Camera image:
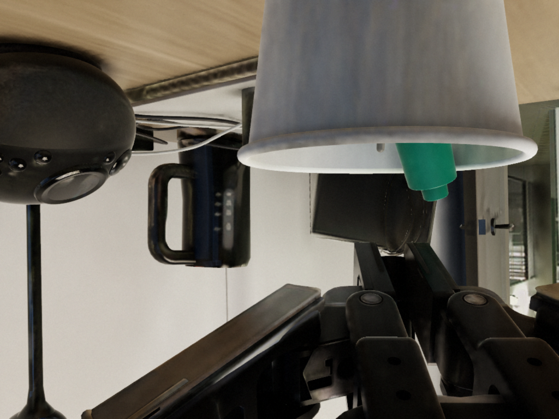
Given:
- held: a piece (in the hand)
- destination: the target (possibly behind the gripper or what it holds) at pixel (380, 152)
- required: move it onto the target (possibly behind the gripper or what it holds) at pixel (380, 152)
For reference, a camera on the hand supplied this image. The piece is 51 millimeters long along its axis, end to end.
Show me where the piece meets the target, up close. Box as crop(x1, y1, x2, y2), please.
crop(310, 100, 490, 280)
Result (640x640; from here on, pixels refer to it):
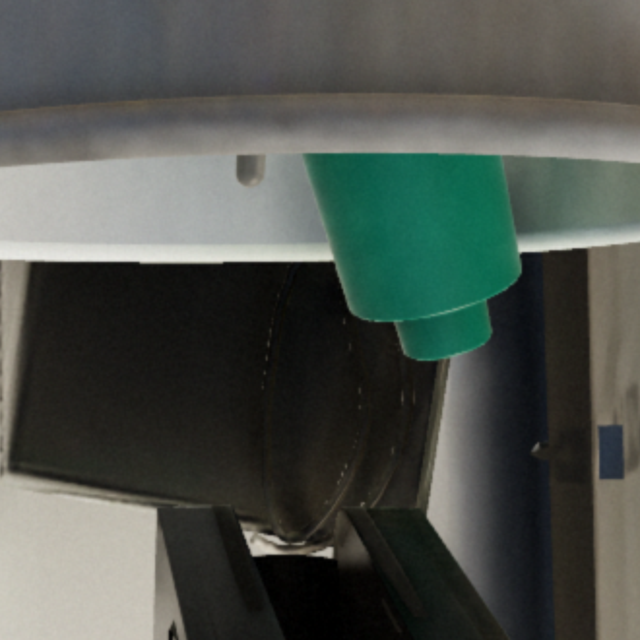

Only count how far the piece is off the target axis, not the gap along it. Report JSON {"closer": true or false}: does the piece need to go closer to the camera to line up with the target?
{"closer": true}

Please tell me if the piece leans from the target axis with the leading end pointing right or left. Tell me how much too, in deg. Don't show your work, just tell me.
left, 2 deg

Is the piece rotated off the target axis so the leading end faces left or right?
left

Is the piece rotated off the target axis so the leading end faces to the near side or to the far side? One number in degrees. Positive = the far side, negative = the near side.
18

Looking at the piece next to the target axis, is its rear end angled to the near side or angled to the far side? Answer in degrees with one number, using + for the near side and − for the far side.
18
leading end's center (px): (277, 568)
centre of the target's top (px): (250, 185)
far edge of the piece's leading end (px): (277, 582)
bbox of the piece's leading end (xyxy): [210, 553, 345, 583]
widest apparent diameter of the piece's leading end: 136 px
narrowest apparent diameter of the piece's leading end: 29 px
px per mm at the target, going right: 11.3
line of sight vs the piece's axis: 78 deg
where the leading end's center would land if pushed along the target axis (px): (270, 190)
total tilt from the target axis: 18 deg
